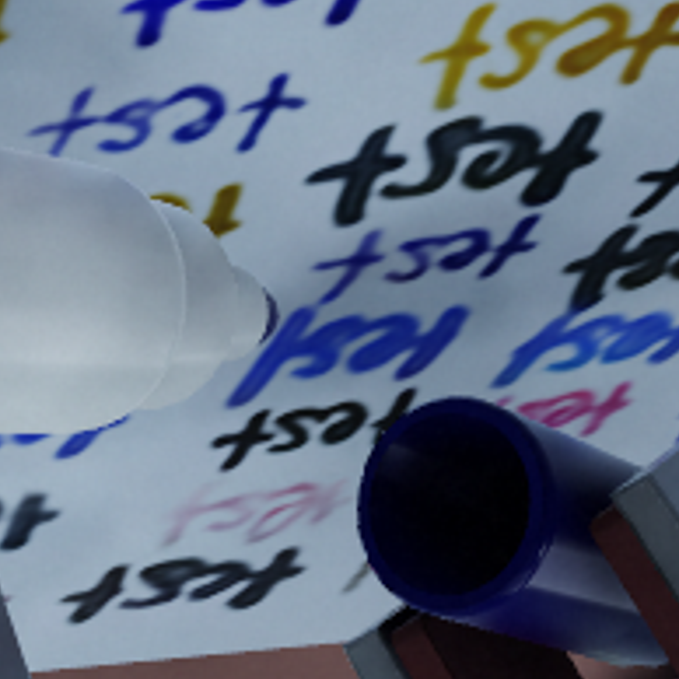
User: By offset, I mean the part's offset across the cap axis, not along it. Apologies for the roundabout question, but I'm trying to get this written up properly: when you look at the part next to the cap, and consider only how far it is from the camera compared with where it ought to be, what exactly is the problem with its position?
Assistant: It's too close to the camera

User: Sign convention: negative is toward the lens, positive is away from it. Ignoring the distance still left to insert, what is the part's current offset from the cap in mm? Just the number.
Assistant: -0.9

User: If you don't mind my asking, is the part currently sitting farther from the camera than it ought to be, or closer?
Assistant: closer

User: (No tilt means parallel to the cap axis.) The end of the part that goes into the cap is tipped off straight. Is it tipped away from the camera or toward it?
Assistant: away

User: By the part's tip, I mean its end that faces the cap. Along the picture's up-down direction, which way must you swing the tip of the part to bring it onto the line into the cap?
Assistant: Downward

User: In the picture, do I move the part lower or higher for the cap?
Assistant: Move it lower in the picture.
